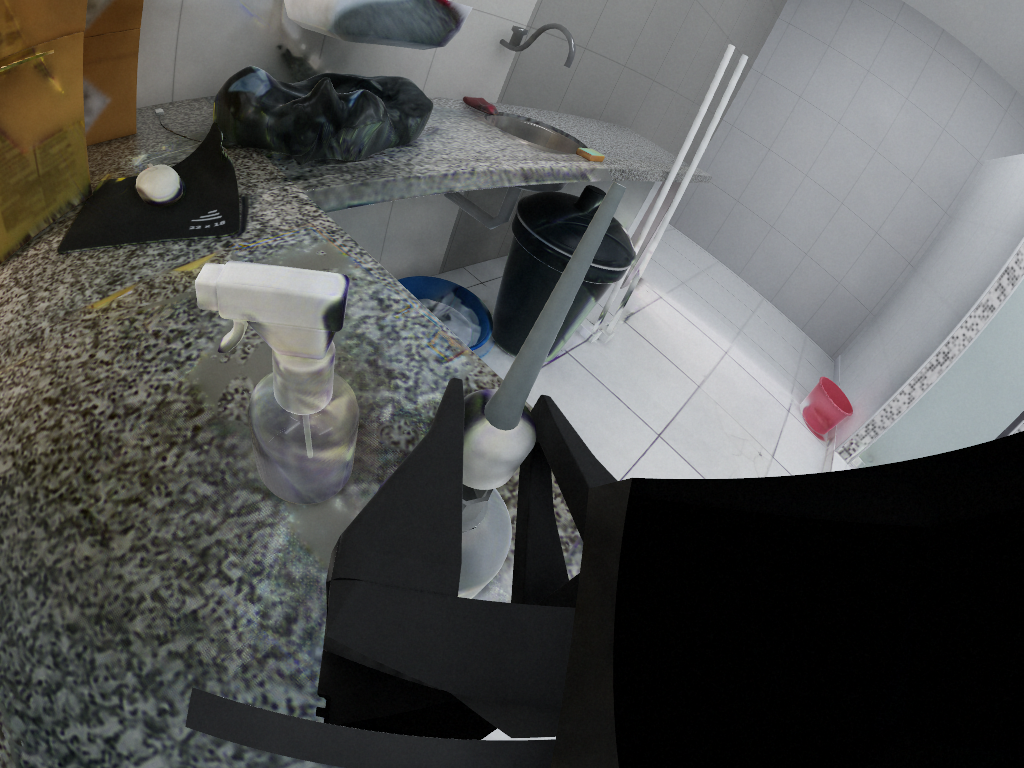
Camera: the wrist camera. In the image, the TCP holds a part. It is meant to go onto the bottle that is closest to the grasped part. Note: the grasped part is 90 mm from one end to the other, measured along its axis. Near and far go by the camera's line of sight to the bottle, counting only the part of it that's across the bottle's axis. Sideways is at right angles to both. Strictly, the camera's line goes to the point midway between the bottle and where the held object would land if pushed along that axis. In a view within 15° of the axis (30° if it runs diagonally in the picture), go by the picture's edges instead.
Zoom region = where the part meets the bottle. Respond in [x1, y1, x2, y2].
[340, 200, 640, 500]
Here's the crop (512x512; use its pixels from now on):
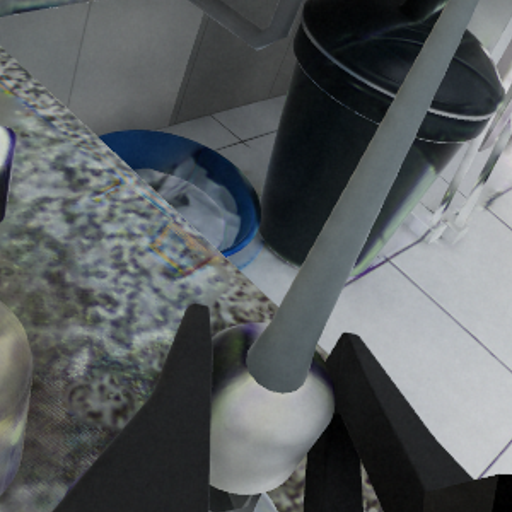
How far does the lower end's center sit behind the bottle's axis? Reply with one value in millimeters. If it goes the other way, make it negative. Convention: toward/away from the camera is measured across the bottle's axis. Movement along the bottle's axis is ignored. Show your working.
Lower end at (237, 434), bottle at (216, 473)
Gap along the axis ≈ 6.4 mm
Pushed straight on, it lands at (228, 452)
Its miss has a component of 24.4 px away from the viewer
Scale that way ≈ 4.22 px/mm
Offset = 24.4 / 4.22 = 5.8 mm
Answer: 5.8
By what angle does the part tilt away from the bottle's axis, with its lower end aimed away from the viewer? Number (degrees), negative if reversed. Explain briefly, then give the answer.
Lower end at (237, 434)
50 mm back along its center line: (340, 258)
If it were straight, that would be at (339, 243)
The difference has a component of 12.5 px toward the viewer
At about 4.21 px/mm, that's 12.5 / 4.21 = 3.0 mm
Its upper end leans asin(3.0 / 50) = 3° that way, so its lower end points away from the viewer
Answer: 3
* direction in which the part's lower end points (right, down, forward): [-0.34, 0.61, 0.72]
